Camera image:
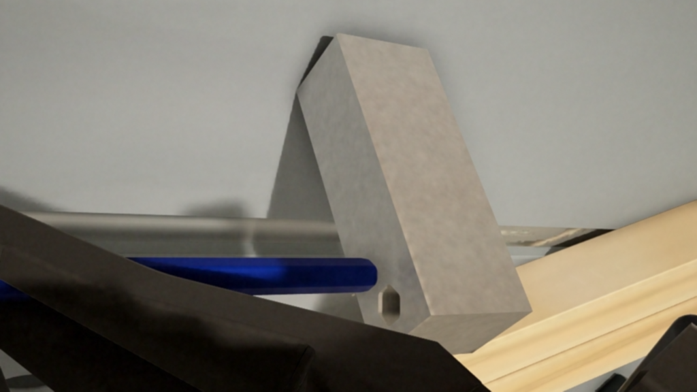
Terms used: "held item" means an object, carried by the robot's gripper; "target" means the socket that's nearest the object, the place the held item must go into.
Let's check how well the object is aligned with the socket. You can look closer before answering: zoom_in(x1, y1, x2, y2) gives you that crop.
zoom_in(230, 172, 450, 392)
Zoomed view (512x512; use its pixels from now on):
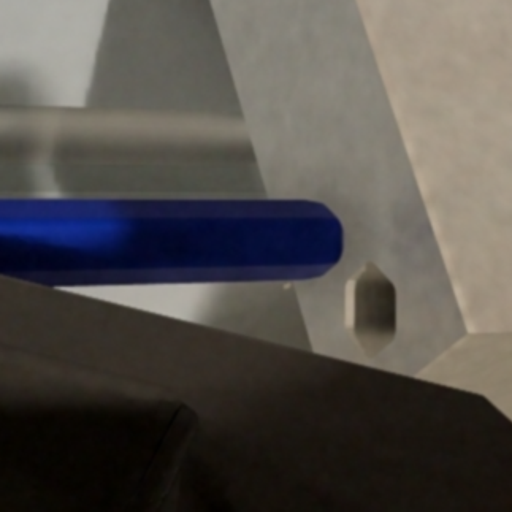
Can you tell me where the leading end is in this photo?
(331, 239)
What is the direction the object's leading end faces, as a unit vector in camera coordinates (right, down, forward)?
[0.82, 0.05, 0.57]
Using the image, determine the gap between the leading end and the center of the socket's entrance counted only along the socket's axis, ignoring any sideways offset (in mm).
5.0 mm
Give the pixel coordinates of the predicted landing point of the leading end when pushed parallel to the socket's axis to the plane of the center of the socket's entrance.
(380, 239)
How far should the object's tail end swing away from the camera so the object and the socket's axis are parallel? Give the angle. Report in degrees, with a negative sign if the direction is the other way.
2
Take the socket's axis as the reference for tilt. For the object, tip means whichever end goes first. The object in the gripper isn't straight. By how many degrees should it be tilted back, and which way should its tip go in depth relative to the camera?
2°, tip toward the camera
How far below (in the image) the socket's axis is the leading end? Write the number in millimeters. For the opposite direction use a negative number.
-5.9
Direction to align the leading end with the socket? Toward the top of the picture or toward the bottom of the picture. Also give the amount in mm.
Down, 5.9 mm
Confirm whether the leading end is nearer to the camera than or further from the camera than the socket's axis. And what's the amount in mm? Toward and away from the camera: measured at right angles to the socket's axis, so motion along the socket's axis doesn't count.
Nearer, 1.7 mm
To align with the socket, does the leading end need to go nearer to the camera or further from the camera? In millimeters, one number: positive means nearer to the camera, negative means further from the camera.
-1.7
